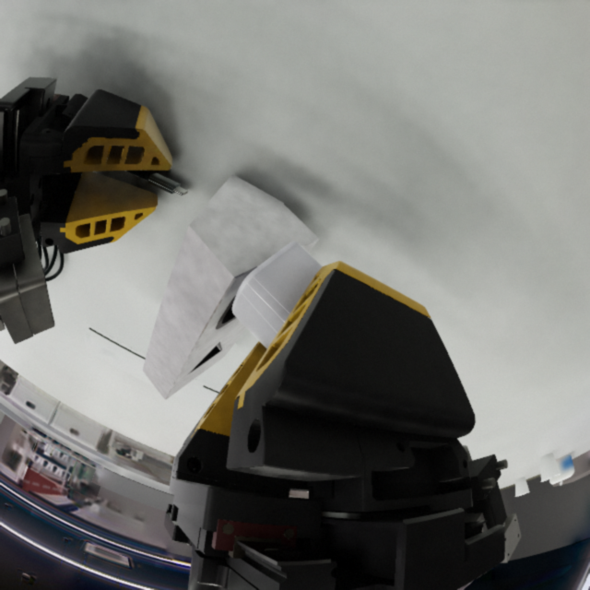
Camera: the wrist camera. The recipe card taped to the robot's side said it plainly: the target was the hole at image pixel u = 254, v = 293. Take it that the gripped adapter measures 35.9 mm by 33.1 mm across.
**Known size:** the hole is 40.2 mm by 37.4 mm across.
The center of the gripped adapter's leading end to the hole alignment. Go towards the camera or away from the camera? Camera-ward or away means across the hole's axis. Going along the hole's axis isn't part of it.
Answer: away

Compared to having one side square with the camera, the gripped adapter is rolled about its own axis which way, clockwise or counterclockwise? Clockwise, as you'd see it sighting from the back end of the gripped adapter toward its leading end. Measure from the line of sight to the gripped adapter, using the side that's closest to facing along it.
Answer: clockwise

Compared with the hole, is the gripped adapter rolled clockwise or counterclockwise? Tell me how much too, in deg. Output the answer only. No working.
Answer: counterclockwise, 20°

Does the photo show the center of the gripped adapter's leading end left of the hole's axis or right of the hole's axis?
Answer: right

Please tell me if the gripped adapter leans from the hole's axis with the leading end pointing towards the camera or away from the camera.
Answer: towards

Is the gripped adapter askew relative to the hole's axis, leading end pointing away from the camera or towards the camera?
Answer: towards

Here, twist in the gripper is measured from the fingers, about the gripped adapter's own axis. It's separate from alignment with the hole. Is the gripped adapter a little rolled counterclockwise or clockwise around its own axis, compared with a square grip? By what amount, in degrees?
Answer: counterclockwise, 15°
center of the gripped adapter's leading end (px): x=261, y=277
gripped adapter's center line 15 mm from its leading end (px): x=286, y=302
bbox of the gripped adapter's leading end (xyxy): [230, 239, 294, 310]
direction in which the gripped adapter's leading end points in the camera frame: [-0.70, -0.71, 0.08]
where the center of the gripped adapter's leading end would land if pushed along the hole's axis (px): x=254, y=270
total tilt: 3°
